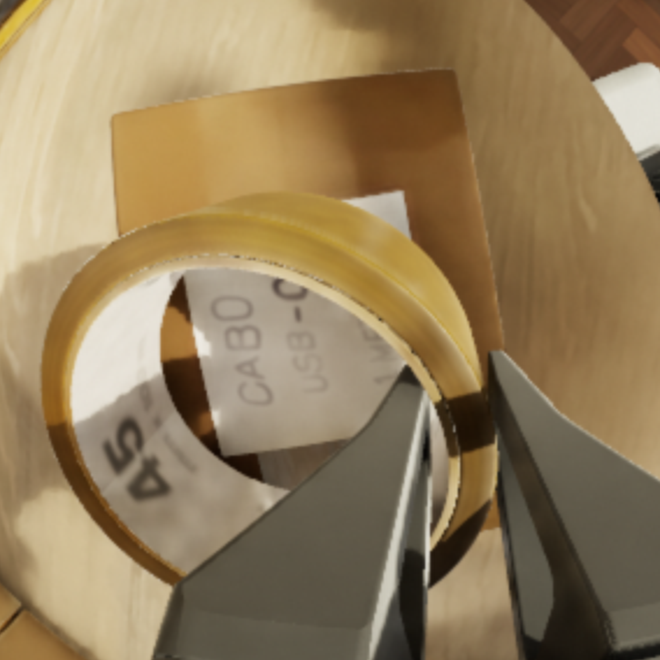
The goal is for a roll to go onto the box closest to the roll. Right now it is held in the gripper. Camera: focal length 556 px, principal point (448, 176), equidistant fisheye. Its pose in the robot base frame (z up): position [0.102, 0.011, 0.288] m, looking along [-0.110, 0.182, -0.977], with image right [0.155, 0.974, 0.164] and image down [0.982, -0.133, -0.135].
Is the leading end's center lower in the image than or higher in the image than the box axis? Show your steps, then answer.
Leading end at (293, 372), box at (310, 339)
Gap along the axis ≈ 16.0 mm
Pushed straight on, it lands at (299, 361)
Its miss has a component of 22.4 px down in the image
Scale that way ≈ 3.42 px/mm
Offset = 22.4 / 3.42 = 6.5 mm
Answer: Lower

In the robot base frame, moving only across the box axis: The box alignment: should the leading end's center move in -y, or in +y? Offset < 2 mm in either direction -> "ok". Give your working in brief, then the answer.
Move right ≈ 3.5 mm, along [0.16, 0.99, 0.00]
Move down in the image ≈ -6.5 mm, along [0.99, -0.16, 0.00]
y: 3.5 × 0.99 + -6.5 × -0.16 = 4.5 mm
Answer: +y

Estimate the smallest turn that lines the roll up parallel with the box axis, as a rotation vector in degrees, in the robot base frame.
[-8, -10, 0]

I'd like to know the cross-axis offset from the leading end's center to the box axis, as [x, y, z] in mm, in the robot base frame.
[-5.9, 4.4, 0.0]

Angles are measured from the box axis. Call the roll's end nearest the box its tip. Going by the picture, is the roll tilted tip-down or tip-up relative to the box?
tip-up

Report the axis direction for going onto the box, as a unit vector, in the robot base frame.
[0.00, 0.00, -1.00]

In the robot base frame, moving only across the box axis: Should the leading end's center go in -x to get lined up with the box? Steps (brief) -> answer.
Move right ≈ 3.5 mm, along [0.16, 0.99, 0.00]
Move down in the image ≈ -6.5 mm, along [0.99, -0.16, 0.00]
x: 3.5 × 0.16 + -6.5 × 0.99 = -5.9 mm
Answer: Yes

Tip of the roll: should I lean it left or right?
Left.

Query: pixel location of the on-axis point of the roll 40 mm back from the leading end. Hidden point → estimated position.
(249, 452)

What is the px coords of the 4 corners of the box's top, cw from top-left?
(111, 115), (455, 67), (527, 525), (194, 572)

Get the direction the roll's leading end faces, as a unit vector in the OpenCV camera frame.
[-0.04, -0.06, 1.00]

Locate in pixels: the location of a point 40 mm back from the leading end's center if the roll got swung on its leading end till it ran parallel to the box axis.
(270, 417)
